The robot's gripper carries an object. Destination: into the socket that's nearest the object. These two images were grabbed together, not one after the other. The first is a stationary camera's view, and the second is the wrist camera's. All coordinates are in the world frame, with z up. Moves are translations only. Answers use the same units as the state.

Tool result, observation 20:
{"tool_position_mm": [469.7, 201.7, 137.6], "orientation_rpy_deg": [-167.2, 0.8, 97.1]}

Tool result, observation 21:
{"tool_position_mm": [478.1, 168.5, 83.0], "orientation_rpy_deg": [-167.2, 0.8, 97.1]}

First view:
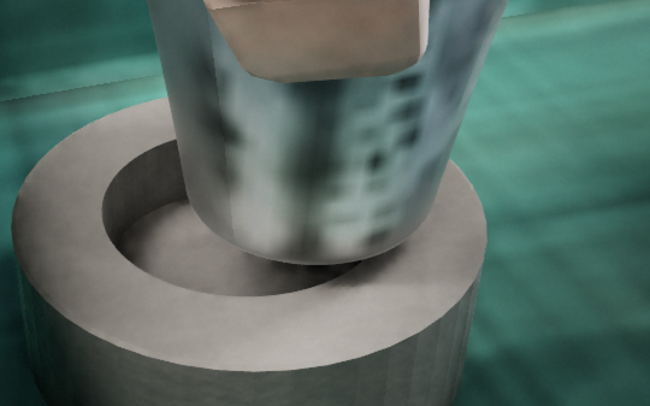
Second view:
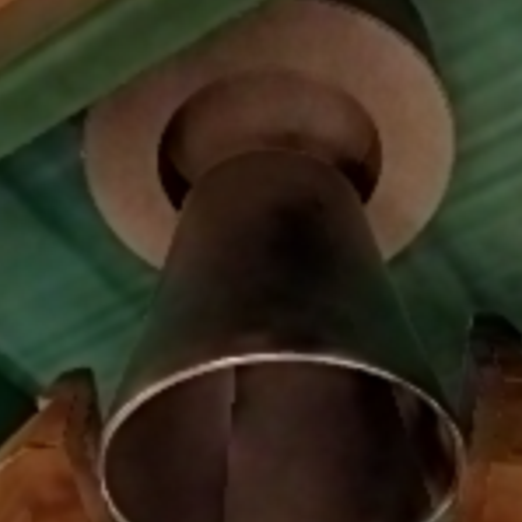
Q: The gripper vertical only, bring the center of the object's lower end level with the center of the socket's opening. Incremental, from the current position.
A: [0.0, 0.0, -4.6]
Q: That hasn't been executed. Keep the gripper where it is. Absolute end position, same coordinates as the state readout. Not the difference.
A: [478.1, 168.5, 83.0]
